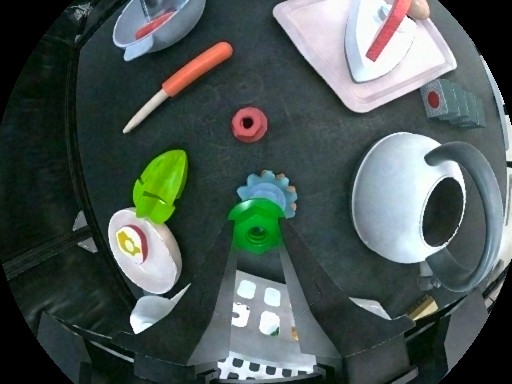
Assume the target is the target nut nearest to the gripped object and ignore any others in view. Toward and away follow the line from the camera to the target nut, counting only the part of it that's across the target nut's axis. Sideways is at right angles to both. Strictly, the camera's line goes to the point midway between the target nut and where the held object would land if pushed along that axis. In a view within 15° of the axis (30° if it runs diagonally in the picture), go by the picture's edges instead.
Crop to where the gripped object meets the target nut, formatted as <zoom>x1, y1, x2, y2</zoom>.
<zoom>210, 150, 330, 270</zoom>
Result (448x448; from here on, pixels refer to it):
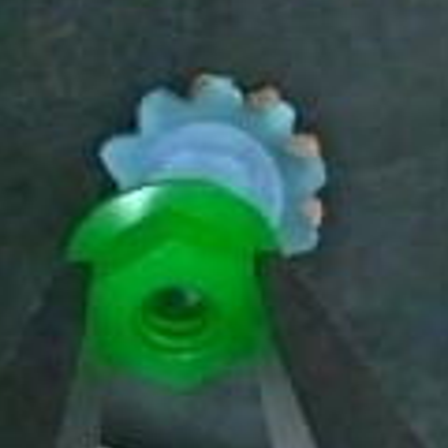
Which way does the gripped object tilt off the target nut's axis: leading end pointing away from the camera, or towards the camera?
towards
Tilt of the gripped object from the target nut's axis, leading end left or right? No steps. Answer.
left
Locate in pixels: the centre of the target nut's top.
(201, 209)
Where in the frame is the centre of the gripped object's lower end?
(174, 273)
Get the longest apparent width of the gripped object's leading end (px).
216
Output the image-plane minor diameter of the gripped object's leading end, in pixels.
175
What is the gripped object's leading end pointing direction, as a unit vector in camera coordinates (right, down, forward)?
[-0.03, -0.44, 0.90]
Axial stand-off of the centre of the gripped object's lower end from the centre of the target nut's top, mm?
Unclear from this far: about 30 to 45 mm. A closer look would settle it.
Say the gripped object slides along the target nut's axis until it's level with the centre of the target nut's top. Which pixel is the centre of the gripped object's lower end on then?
(202, 211)
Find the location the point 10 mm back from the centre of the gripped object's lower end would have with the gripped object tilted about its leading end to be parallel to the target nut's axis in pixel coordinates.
(163, 297)
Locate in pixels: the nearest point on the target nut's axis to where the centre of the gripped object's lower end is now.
(173, 270)
